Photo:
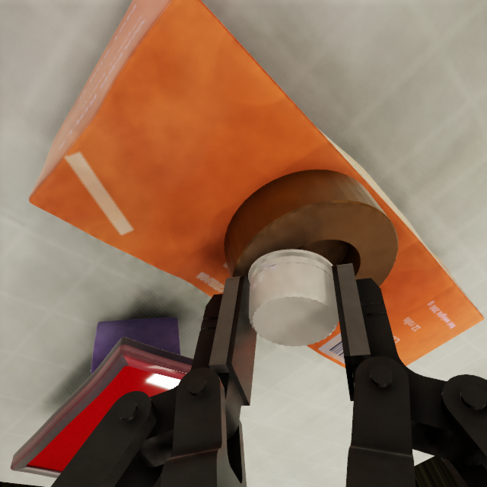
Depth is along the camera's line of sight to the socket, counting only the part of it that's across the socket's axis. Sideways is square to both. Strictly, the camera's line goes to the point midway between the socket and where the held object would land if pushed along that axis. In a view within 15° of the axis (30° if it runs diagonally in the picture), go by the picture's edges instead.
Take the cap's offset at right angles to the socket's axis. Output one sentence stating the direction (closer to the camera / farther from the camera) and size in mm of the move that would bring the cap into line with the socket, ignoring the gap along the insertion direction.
Move it 7 mm farther from the camera.
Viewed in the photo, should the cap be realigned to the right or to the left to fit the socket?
Right
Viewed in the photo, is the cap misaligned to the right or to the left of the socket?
Left
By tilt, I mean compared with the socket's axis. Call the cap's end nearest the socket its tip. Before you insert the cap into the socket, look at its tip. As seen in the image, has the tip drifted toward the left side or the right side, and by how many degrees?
The right side, 14.7 degrees
